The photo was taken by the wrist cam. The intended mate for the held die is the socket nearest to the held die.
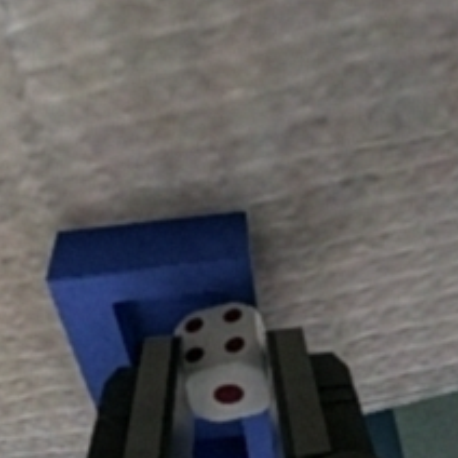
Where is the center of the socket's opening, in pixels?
(174, 335)
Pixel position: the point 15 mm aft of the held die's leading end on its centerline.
(228, 390)
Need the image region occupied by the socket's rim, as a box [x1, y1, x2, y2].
[110, 290, 232, 374]
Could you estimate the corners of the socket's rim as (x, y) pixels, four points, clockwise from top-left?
(110, 302), (219, 290), (232, 364), (133, 374)
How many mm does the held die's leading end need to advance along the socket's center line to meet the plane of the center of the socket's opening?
2.8 mm
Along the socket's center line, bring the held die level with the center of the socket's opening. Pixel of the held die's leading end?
(224, 323)
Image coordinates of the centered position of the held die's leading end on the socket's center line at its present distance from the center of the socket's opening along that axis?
(173, 344)
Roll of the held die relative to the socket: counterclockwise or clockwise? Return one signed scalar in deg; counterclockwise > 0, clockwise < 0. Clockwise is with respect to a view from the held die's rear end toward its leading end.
10
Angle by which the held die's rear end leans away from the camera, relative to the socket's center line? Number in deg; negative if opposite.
-1
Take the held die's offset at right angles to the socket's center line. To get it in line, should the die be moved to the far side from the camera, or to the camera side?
To the far side from the camera, 3.3 mm.
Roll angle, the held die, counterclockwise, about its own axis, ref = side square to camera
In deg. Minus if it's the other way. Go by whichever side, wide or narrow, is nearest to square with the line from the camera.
15
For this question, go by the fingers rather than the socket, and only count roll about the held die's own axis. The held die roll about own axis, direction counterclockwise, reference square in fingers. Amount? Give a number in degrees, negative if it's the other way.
13
